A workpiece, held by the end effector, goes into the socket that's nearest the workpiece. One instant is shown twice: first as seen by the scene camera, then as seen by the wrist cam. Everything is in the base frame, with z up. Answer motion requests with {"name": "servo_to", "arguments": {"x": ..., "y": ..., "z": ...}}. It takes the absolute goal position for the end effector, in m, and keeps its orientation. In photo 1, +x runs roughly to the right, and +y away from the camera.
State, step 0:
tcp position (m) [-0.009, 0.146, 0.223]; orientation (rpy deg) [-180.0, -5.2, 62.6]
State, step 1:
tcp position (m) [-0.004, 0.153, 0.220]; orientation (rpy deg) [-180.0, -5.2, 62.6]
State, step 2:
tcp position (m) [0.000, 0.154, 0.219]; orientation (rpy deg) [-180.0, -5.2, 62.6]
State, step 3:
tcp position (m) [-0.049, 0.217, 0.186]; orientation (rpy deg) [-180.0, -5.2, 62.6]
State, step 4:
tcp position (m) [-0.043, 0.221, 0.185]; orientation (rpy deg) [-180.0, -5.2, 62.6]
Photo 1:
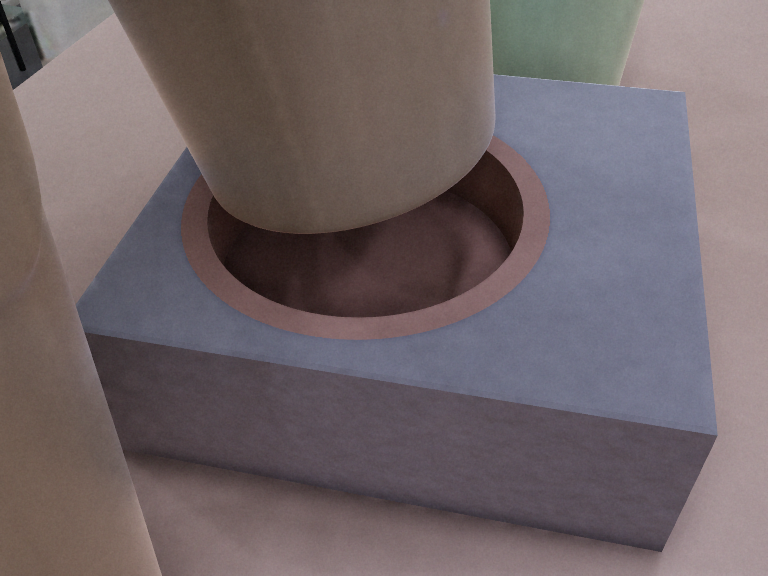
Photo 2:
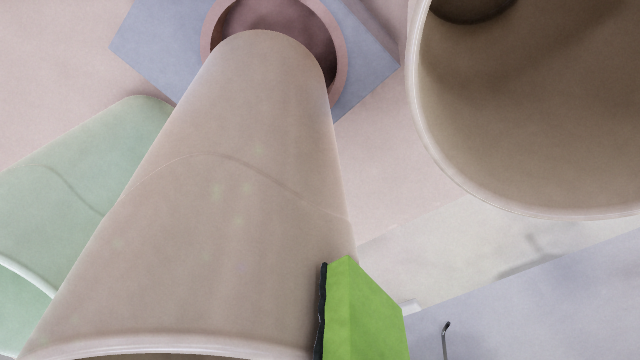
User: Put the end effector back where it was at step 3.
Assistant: {"name": "servo_to", "arguments": {"x": -0.049, "y": 0.217, "z": 0.186}}
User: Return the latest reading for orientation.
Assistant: [-180.0, -5.2, 62.6]
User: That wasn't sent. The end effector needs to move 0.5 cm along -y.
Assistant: {"name": "servo_to", "arguments": {"x": -0.043, "y": 0.216, "z": 0.185}}
